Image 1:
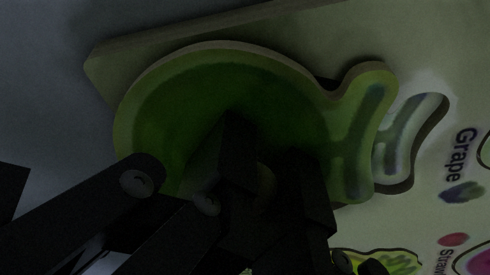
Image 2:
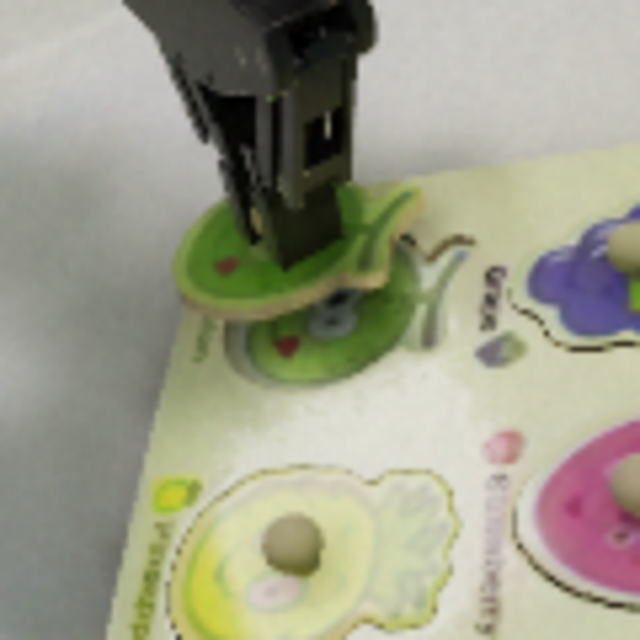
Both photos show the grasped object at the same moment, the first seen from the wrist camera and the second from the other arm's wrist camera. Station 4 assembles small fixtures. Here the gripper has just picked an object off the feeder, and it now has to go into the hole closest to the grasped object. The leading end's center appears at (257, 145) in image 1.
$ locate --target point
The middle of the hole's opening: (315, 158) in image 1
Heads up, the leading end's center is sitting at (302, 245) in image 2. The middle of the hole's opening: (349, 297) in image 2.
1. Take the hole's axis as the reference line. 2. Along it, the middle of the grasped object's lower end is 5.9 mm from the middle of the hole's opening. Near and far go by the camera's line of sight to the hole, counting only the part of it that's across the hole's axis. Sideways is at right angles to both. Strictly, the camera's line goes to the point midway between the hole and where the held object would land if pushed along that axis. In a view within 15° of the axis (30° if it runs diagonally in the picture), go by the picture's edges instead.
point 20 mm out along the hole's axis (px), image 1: (325, 226)
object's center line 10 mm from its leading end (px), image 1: (257, 176)
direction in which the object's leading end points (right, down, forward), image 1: [0.02, -0.61, 0.79]
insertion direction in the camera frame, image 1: [0.04, -0.71, 0.70]
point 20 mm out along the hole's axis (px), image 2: (323, 234)
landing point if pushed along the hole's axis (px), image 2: (309, 263)
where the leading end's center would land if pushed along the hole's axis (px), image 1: (257, 127)
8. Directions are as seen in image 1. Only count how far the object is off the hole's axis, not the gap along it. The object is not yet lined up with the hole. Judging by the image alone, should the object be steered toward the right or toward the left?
Toward the right
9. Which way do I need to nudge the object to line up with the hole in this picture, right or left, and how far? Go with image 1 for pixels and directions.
Right, 13.9 mm
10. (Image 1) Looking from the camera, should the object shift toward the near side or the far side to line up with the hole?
Far side
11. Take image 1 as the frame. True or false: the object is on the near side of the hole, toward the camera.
True
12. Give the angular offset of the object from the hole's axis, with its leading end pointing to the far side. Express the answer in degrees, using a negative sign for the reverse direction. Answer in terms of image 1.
7
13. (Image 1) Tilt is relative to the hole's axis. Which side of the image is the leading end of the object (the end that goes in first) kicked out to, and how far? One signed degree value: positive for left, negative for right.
2°
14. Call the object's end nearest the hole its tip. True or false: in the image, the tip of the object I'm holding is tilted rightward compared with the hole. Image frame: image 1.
False
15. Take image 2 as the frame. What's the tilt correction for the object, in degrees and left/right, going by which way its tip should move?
5° right
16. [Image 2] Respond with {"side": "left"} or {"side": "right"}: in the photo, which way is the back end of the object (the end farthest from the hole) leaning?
{"side": "right"}
